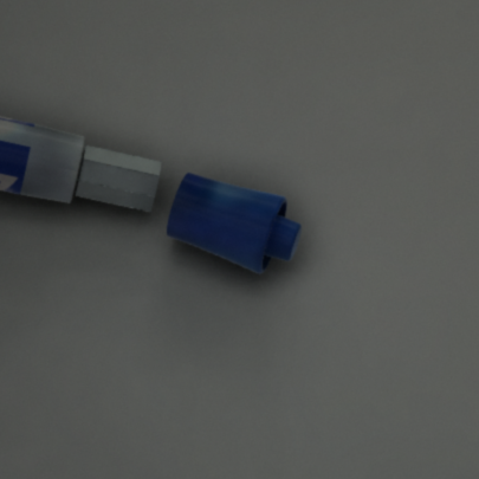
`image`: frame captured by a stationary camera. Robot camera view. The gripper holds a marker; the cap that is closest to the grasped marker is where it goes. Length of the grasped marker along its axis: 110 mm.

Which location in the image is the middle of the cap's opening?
(178, 204)
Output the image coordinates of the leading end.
(155, 186)
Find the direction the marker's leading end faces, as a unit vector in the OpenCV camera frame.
[0.97, 0.21, 0.14]
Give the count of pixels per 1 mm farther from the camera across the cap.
0.7
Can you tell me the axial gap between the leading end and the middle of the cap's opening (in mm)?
7.6 mm
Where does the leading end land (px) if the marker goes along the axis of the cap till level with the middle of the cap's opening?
(185, 196)
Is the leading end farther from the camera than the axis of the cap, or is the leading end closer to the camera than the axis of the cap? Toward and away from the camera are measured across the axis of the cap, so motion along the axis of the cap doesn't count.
farther
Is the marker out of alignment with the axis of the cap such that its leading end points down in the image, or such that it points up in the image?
up
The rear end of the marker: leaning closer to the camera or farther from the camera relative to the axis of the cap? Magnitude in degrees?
closer, 14°
